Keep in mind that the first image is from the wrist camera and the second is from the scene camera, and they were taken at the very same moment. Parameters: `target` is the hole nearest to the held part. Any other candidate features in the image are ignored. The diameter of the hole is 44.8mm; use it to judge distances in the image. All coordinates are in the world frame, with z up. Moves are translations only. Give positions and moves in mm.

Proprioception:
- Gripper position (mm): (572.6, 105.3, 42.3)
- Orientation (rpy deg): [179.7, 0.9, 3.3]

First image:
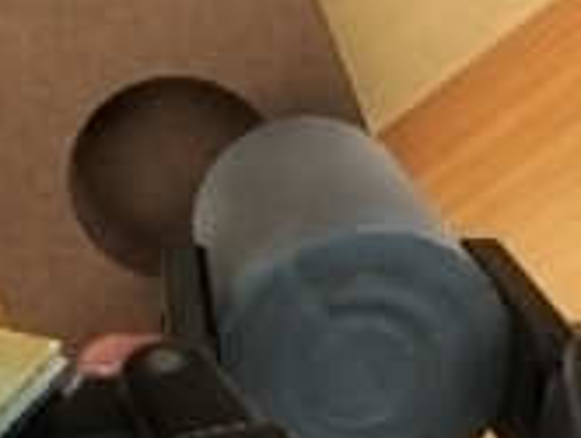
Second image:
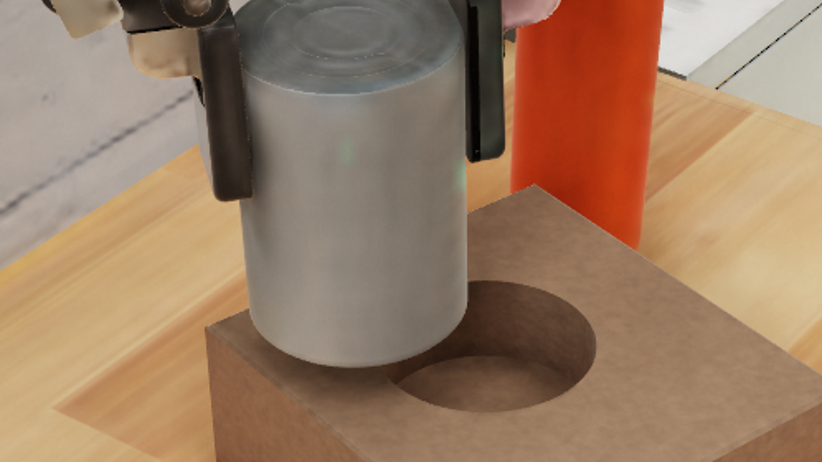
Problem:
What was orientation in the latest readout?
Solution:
[179.7, 0.9, 3.3]

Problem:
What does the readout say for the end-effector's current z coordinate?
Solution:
42.3

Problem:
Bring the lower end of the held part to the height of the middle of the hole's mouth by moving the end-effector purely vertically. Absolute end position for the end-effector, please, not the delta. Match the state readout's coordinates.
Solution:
(572.6, 105.3, 30.0)
